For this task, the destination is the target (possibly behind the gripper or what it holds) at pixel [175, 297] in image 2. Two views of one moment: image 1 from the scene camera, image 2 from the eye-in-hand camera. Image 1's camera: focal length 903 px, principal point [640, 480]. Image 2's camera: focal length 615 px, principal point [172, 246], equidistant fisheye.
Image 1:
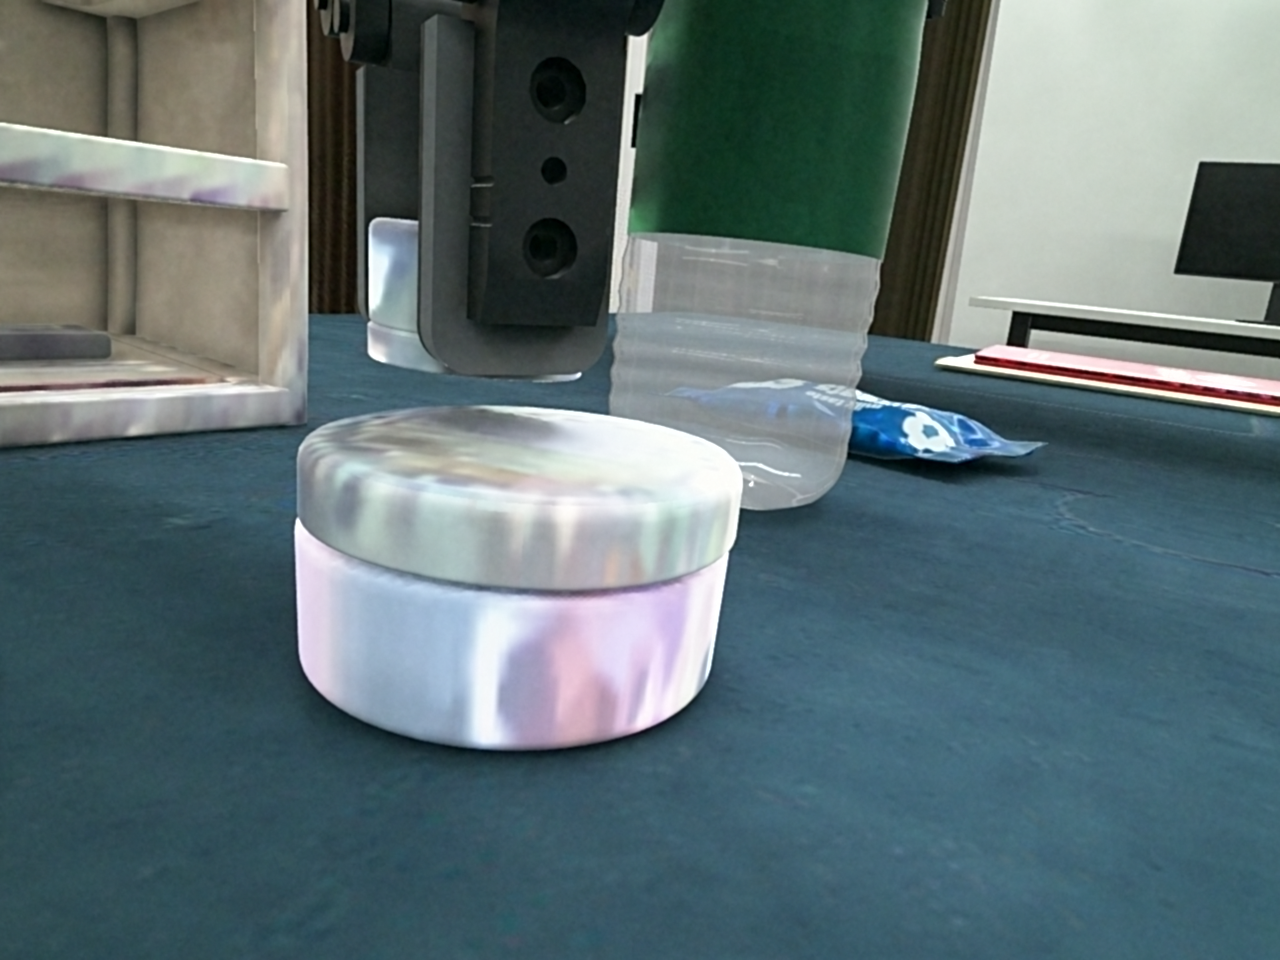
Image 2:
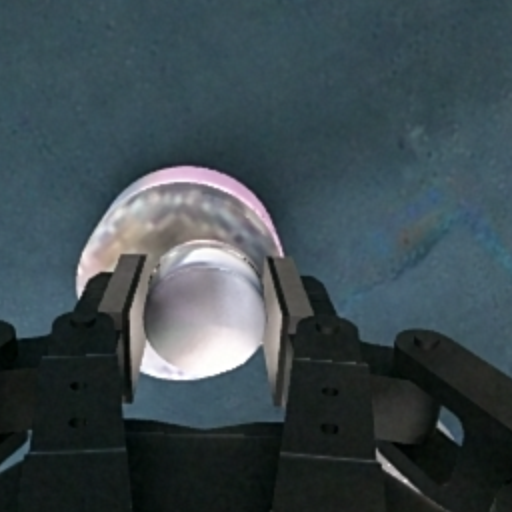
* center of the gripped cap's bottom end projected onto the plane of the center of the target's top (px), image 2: [206, 278]
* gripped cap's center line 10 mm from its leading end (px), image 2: [205, 306]
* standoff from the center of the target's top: 7.8 mm
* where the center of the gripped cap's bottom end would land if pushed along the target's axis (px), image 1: [474, 422]
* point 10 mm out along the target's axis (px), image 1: [540, 363]
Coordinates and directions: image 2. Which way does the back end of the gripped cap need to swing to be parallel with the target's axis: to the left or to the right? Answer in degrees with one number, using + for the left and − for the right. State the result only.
-0.3
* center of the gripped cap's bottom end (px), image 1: [477, 368]
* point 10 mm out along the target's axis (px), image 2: [173, 313]
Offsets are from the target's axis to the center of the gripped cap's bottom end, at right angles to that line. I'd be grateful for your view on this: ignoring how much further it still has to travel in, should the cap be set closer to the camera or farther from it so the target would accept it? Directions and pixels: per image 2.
farther
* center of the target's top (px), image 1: [536, 435]
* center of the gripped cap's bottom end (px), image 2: [205, 290]
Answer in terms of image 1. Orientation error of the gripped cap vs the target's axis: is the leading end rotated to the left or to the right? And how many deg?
0.3° right
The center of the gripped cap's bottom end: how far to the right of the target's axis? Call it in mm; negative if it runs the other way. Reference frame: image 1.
-8.7
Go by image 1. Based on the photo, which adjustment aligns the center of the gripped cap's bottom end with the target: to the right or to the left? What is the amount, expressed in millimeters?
8.7 mm right
